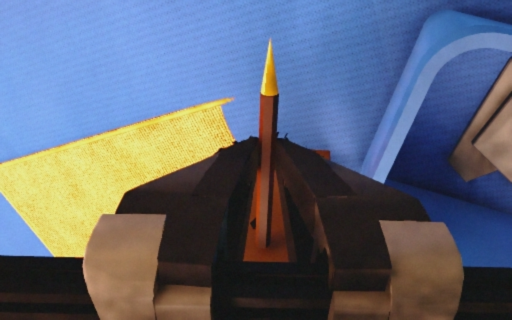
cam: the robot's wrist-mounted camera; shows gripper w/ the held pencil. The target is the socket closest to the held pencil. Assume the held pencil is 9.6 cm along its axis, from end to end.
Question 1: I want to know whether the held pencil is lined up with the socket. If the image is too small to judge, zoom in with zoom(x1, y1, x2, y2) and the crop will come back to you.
zoom(210, 200, 320, 310)
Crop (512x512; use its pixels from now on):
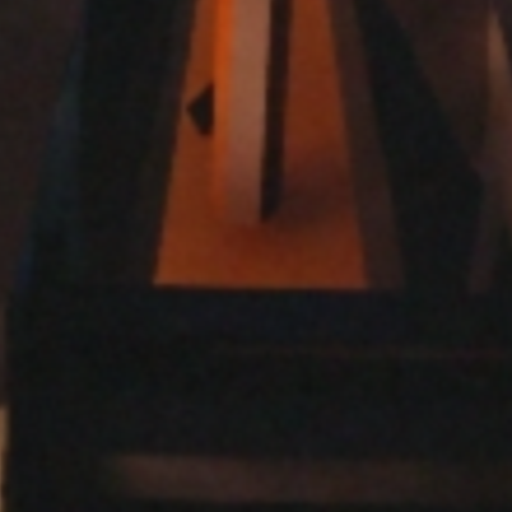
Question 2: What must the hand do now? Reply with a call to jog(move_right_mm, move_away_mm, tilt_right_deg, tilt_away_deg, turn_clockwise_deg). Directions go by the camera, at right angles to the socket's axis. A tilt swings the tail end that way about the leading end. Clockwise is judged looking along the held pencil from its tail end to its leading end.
jog(0.1, 17.3, -9, 1, 0)
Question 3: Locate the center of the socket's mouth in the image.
x=231, y=108
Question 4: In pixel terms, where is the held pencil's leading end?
x=245, y=205
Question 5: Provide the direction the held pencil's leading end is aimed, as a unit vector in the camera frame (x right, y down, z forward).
[-0.03, 0.84, 0.54]
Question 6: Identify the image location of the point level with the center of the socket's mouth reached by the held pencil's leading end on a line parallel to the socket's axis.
x=247, y=221
